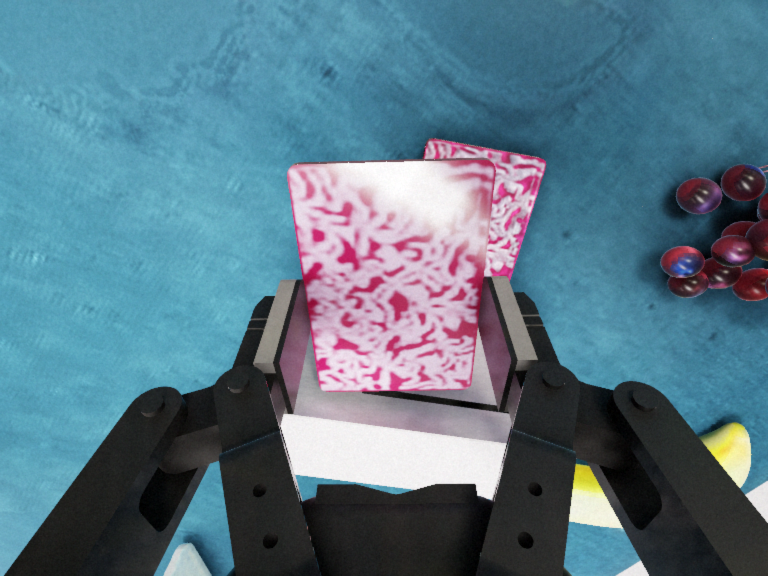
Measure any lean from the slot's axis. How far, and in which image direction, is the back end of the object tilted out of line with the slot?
9° to the left
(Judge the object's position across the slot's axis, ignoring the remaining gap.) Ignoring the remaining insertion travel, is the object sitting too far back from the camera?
No.
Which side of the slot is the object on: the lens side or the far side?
the lens side
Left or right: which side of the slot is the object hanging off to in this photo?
left
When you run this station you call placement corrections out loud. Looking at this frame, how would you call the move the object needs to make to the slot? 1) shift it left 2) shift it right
2
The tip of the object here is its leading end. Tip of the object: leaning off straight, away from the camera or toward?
Away
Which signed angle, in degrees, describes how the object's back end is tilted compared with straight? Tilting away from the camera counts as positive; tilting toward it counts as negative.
-11°
